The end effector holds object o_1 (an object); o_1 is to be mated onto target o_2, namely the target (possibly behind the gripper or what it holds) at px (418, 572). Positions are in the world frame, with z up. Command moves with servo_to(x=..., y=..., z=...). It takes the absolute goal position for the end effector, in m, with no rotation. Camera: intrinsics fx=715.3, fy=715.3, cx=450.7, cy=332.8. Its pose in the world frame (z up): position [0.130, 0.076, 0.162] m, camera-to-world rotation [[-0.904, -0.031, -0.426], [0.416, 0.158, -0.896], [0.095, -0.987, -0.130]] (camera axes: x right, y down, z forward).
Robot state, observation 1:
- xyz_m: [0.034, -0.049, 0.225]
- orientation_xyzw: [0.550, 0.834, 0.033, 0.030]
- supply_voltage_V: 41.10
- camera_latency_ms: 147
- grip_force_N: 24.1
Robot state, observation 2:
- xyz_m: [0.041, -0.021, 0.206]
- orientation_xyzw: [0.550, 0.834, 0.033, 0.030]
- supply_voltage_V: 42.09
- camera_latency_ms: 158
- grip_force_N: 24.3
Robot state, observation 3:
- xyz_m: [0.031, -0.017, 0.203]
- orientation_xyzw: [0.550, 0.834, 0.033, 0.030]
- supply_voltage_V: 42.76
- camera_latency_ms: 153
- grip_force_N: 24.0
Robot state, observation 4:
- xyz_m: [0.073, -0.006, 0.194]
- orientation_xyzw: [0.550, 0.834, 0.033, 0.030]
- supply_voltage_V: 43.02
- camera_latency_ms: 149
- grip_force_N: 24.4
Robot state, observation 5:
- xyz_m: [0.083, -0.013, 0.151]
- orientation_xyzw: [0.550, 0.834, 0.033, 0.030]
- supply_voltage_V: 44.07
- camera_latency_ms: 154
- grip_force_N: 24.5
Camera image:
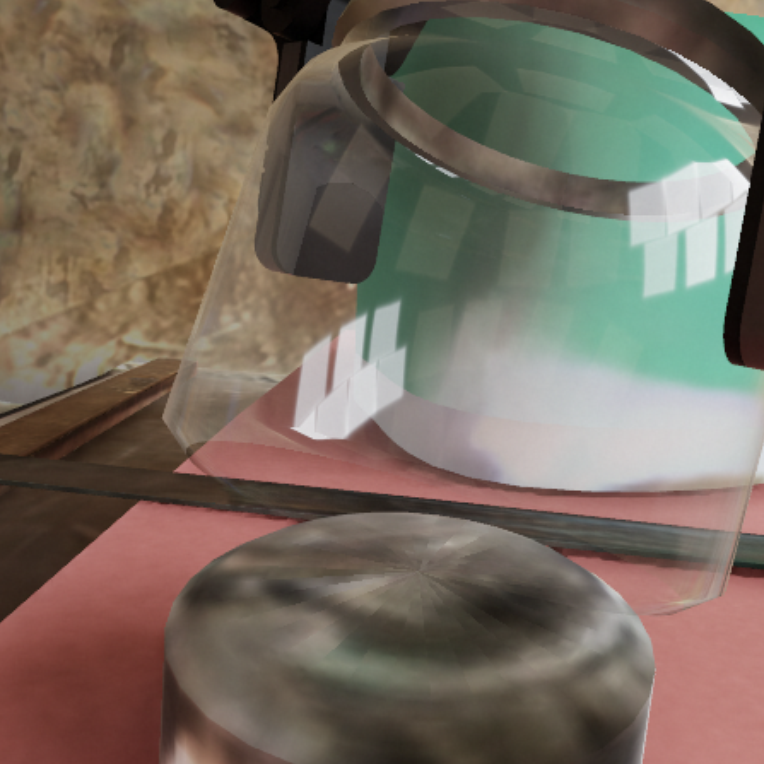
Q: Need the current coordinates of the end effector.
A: [0.083, -0.013, 0.151]
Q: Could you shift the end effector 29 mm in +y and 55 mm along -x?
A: servo_to(x=0.028, y=0.016, z=0.151)
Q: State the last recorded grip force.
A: 24.5 N
